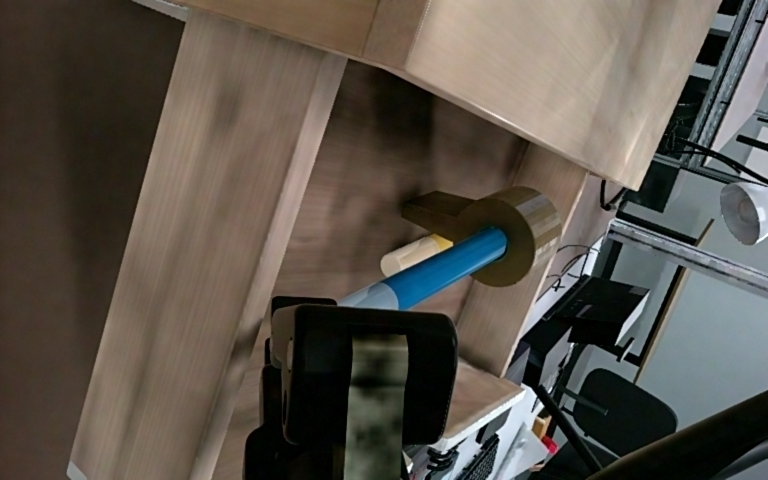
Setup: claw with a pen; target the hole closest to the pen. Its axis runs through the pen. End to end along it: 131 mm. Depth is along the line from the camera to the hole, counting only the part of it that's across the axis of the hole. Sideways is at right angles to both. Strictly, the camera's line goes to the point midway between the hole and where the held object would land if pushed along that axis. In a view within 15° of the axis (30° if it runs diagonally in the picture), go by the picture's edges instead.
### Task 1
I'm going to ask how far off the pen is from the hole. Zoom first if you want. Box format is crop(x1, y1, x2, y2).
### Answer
crop(420, 160, 540, 280)
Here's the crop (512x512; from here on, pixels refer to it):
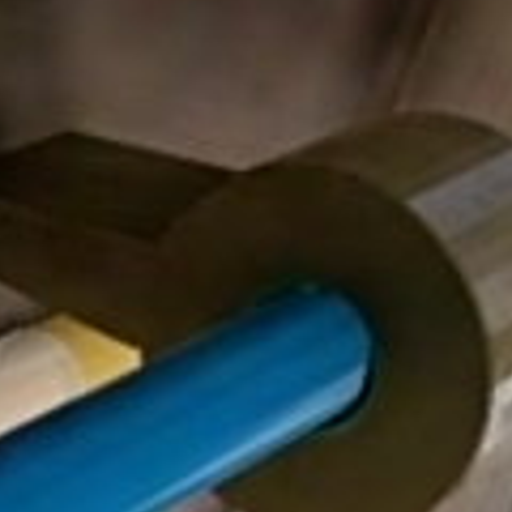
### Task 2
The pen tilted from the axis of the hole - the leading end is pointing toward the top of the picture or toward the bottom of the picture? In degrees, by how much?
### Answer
1 degree down
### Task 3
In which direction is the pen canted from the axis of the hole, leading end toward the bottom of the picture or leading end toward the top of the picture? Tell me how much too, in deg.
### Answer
1 degree down
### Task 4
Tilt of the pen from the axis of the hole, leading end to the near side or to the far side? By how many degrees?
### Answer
1 degree to the near side
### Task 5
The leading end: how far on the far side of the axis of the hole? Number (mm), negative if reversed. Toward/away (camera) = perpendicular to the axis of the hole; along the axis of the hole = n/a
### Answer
-5
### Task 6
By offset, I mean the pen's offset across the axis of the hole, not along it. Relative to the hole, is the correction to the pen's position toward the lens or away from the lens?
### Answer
Away from the lens
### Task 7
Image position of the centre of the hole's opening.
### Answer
(305,357)
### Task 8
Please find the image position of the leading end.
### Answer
(323,344)
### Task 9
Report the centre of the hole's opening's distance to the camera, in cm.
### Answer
30.3 cm
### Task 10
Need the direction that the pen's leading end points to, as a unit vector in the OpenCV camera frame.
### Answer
[0.61, -0.25, 0.75]
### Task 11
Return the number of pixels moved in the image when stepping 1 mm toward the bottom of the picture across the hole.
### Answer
8.5
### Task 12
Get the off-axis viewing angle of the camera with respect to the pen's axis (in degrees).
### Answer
32
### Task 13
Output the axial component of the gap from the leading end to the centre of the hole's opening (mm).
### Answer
3
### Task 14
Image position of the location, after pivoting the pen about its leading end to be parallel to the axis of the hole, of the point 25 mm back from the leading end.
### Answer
(220,402)
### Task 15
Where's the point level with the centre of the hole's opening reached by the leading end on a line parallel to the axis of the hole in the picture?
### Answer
(334,338)
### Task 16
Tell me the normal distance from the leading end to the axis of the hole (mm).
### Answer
5
